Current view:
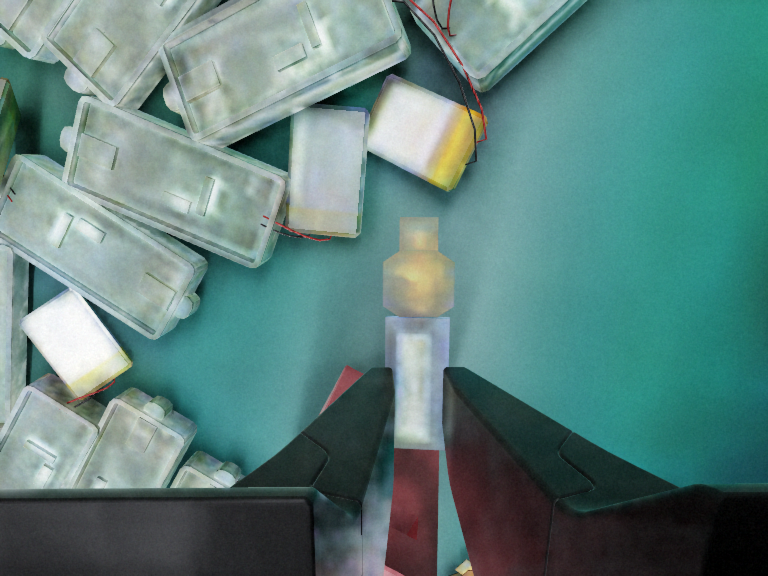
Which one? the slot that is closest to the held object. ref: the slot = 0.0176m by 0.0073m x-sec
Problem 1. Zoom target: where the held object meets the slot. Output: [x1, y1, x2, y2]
[280, 176, 680, 576]
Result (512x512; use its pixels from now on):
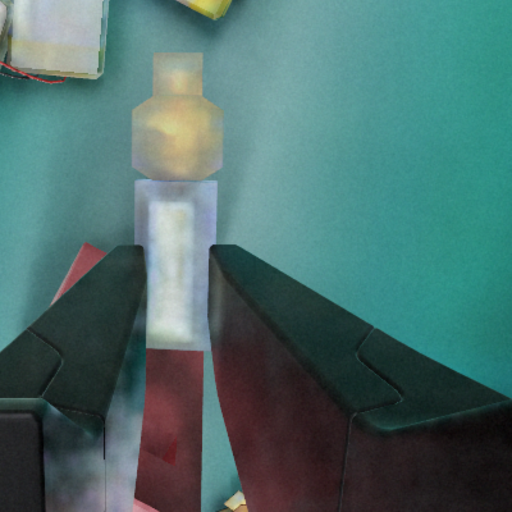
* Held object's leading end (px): (173, 347)
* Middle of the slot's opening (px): (126, 425)
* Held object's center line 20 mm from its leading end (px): (175, 218)
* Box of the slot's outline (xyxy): [71, 385, 177, 466]
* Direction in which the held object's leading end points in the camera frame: [0.00, 0.99, 0.14]
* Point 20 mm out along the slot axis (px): (188, 322)
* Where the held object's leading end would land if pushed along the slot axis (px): (127, 425)
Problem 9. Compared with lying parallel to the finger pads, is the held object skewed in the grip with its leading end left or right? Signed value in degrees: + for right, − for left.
0
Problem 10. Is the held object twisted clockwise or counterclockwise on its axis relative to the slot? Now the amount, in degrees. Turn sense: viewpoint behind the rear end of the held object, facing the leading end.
Clockwise, 1 degree
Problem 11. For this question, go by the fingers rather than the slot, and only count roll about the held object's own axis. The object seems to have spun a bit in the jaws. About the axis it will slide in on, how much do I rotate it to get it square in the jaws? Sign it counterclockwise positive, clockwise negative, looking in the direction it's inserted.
7°
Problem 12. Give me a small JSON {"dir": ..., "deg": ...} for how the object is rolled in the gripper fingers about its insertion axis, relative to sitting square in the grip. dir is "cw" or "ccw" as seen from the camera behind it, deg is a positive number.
{"dir": "cw", "deg": 7}
